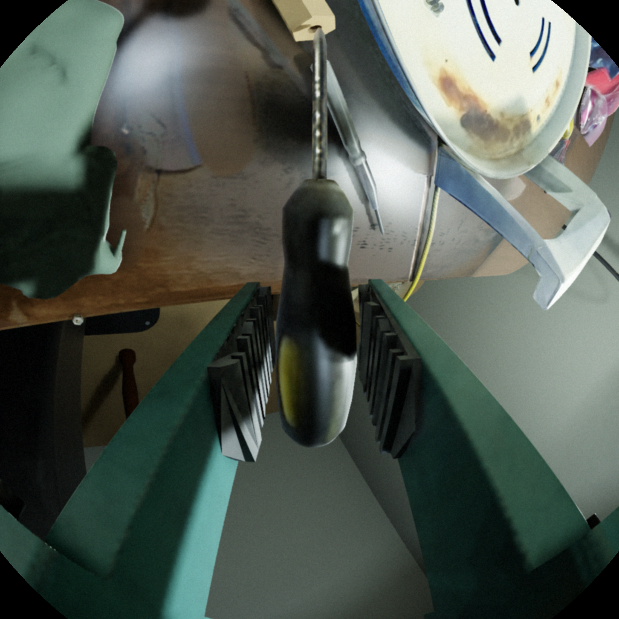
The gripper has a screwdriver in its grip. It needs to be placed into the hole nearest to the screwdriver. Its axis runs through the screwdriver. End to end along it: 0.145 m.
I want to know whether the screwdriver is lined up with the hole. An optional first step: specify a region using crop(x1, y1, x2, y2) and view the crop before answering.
crop(280, 0, 390, 110)
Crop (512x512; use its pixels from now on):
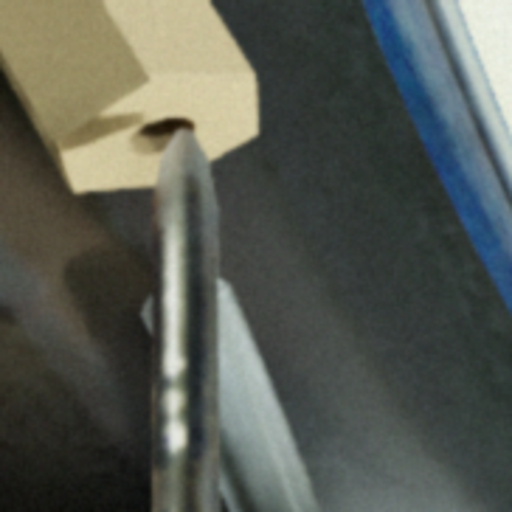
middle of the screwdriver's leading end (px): (184,133)
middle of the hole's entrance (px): (161,136)
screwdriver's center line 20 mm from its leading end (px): (181,355)
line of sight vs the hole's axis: 59°
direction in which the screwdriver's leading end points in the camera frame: [0.02, -0.94, -0.35]
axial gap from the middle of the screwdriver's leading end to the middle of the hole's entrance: 3 mm
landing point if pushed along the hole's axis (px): (170,107)
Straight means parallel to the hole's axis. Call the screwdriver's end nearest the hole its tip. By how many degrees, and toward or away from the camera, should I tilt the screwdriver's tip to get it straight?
12 degrees, toward the camera.
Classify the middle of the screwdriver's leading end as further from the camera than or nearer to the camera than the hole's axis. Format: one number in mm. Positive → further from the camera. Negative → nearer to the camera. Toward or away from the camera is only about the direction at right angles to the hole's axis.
-4
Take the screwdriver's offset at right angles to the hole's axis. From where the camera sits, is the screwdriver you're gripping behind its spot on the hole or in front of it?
In front
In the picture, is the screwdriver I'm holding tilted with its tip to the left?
No
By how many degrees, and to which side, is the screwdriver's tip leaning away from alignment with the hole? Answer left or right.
20 degrees, right
